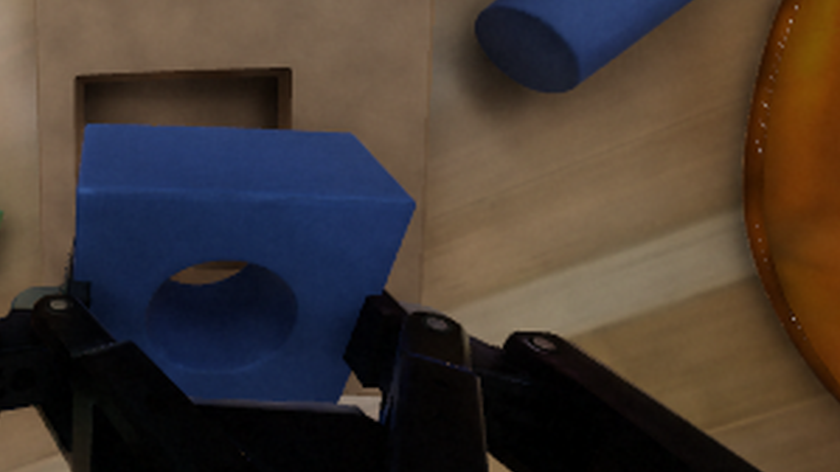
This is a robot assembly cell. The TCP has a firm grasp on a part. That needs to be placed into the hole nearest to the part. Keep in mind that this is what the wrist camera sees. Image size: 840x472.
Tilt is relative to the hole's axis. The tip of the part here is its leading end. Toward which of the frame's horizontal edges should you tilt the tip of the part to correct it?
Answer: Toward the bottom edge

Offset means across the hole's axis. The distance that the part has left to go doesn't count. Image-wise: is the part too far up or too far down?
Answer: Too far down

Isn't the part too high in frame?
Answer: No

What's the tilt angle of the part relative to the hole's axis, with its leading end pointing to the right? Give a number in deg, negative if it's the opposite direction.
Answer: -5

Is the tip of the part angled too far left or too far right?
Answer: Too far left

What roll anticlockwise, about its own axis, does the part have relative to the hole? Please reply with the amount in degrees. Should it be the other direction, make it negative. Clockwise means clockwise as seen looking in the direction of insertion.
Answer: -5

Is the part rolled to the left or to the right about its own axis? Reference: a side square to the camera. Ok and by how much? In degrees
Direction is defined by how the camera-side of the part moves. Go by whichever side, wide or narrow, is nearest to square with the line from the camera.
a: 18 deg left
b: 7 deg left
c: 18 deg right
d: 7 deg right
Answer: c
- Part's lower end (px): (201, 237)
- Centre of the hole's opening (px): (179, 179)
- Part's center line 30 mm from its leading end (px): (216, 301)
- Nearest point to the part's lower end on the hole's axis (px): (181, 183)
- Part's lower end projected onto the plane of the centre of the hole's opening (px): (196, 226)
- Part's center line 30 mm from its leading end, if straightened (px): (208, 255)
